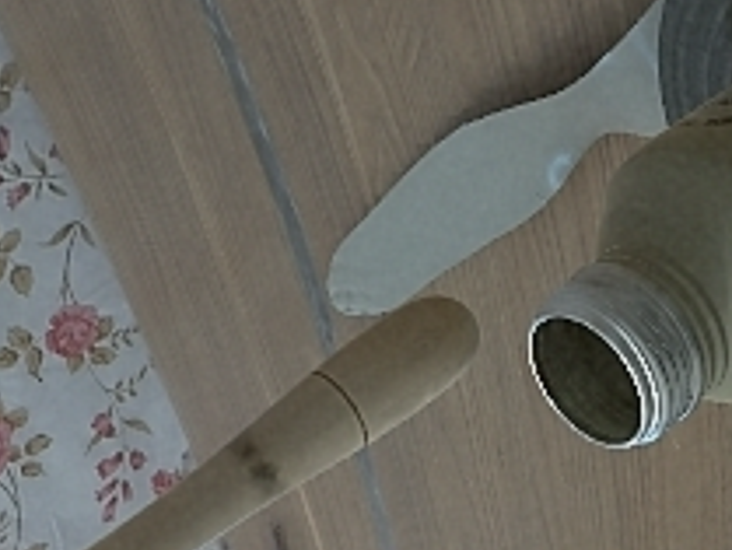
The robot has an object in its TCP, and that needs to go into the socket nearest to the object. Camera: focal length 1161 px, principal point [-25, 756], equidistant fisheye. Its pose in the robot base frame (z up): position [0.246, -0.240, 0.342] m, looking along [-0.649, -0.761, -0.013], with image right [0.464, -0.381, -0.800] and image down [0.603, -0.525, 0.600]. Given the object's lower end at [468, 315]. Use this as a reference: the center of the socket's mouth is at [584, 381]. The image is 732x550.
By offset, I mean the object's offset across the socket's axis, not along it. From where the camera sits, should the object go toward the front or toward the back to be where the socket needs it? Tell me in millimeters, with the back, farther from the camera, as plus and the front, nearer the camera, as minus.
+11.4 mm
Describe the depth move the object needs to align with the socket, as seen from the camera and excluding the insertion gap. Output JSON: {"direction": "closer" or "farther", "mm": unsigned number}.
{"direction": "farther", "mm": 11.4}
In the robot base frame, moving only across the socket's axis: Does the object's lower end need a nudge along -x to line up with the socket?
no
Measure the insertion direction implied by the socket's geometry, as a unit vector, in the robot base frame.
[0.00, 0.00, -1.00]
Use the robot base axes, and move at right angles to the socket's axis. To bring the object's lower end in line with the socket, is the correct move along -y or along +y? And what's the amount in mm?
24.1 mm -y
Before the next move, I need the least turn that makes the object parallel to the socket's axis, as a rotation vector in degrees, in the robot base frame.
[-3, 3, 0]
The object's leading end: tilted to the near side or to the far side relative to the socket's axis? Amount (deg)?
4° to the near side
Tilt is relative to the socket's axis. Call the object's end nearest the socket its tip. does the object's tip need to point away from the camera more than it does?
yes
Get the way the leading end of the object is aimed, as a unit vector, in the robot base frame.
[0.05, 0.05, -1.00]
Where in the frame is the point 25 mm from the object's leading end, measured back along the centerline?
[373, 383]
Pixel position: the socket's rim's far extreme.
[551, 402]
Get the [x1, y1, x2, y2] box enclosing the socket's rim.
[530, 317, 640, 443]
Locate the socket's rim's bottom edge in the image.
[626, 441]
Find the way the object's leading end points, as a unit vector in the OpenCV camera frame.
[0.80, -0.59, -0.06]
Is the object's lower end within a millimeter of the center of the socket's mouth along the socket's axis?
no
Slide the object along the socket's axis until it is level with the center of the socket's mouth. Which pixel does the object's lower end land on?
[537, 266]
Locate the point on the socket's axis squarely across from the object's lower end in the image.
[519, 433]
